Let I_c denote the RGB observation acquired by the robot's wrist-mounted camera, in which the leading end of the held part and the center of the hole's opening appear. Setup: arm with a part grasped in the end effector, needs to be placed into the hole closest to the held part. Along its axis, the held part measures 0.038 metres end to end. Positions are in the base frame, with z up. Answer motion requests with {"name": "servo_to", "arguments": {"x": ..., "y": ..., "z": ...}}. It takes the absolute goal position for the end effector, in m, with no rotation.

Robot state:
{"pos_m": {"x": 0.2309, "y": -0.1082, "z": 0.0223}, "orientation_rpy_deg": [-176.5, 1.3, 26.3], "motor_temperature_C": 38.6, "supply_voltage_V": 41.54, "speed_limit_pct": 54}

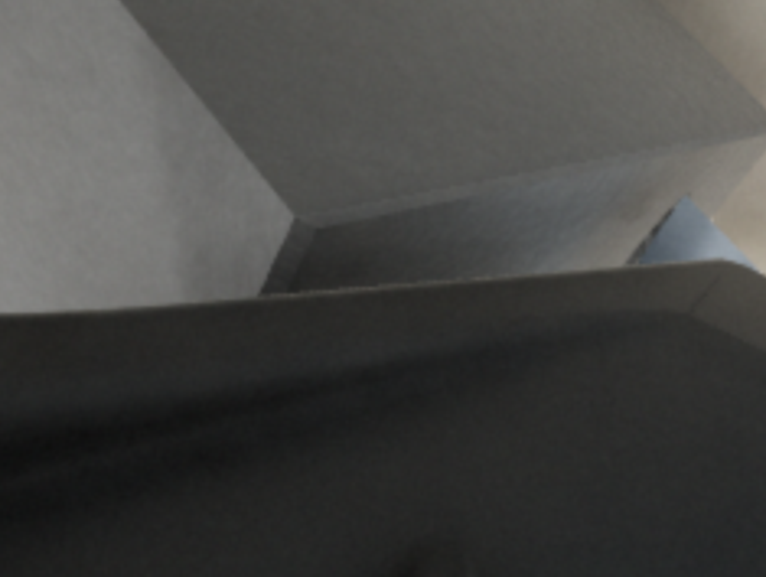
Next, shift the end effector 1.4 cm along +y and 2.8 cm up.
{"name": "servo_to", "arguments": {"x": 0.2309, "y": -0.0942, "z": 0.0503}}
